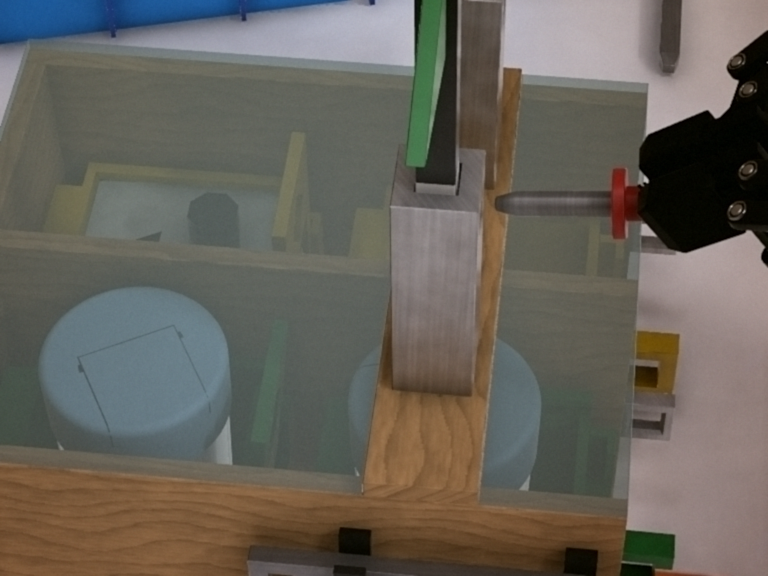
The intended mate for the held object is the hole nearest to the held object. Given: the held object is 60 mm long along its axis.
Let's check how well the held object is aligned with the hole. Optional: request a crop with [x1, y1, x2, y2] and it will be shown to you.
[460, 120, 630, 290]
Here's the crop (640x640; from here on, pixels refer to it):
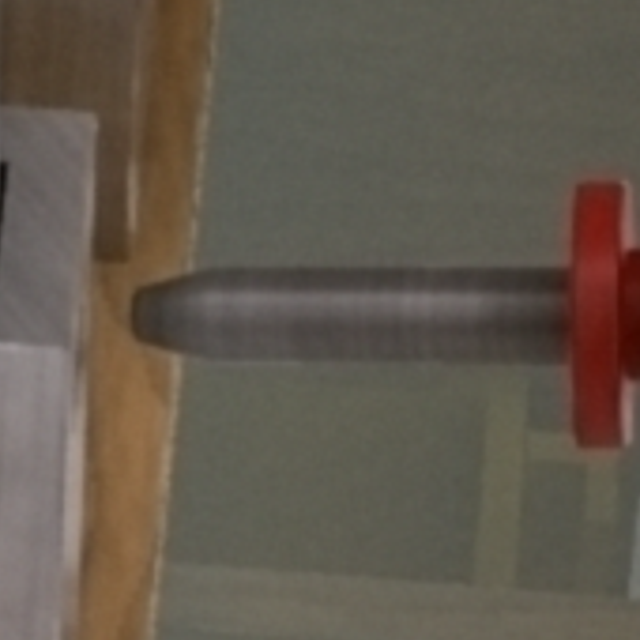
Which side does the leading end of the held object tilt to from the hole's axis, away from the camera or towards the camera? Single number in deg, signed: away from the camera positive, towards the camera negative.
5
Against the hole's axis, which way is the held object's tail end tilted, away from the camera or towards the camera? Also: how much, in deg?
towards, 5°
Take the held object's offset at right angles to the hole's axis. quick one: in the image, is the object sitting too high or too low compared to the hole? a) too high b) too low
a
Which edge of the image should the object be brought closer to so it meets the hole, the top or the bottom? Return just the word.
bottom
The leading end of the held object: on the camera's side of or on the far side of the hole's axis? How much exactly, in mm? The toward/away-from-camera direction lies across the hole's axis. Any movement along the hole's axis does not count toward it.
Can't tell exactly from this view: probably between 24.0 mm to the camera's side and 1.0 mm to the far side. A closer look or another angle would help.
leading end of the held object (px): (132,315)
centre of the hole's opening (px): (77,362)
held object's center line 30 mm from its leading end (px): (628,314)
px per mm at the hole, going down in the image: 16.3
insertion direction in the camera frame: [-0.99, -0.08, 0.08]
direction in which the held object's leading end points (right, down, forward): [-0.99, 0.00, 0.17]
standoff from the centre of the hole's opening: 3.3 mm
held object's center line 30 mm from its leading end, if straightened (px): (627,353)
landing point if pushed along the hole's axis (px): (79,311)
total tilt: 7°
